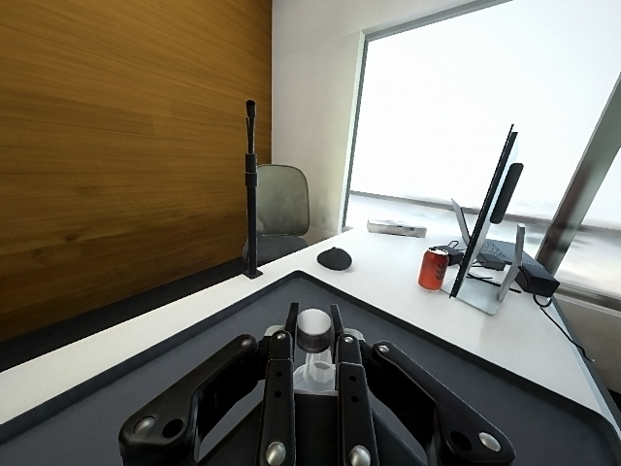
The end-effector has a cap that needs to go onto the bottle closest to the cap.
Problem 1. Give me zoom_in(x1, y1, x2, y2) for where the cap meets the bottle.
zoom_in(260, 280, 380, 400)
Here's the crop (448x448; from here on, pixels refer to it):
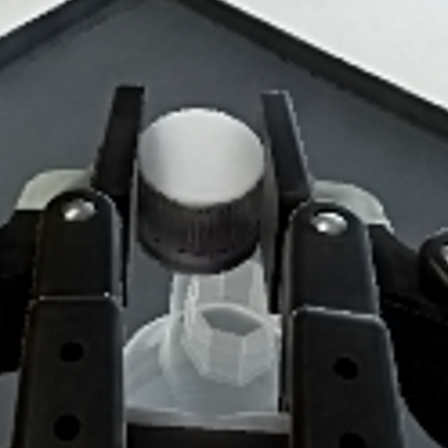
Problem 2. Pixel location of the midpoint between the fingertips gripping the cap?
(199, 126)
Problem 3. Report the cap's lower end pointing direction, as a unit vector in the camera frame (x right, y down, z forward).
[-0.05, 0.94, 0.34]
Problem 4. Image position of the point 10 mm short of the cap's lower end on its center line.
(199, 177)
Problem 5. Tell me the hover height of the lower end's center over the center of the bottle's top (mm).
28.2
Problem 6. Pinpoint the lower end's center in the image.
(196, 217)
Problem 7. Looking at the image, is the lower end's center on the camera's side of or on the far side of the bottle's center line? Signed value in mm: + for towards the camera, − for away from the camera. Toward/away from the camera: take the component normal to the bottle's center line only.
+7.5
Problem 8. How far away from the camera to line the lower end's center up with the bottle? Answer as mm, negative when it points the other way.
+7.5
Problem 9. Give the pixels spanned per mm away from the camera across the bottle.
4.1
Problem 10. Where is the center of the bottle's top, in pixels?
(234, 296)
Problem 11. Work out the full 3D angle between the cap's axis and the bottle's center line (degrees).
1
